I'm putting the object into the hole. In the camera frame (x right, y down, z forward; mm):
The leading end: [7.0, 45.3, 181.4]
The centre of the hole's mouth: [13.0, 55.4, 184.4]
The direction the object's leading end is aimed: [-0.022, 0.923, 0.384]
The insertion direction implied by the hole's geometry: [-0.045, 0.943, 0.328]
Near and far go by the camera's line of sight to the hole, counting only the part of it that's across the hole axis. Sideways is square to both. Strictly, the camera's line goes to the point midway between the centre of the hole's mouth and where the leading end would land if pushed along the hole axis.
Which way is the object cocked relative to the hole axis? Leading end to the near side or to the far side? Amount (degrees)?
3.5° to the far side
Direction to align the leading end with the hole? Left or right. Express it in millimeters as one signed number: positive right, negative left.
6.5
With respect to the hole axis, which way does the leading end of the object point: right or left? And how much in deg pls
1.0° right
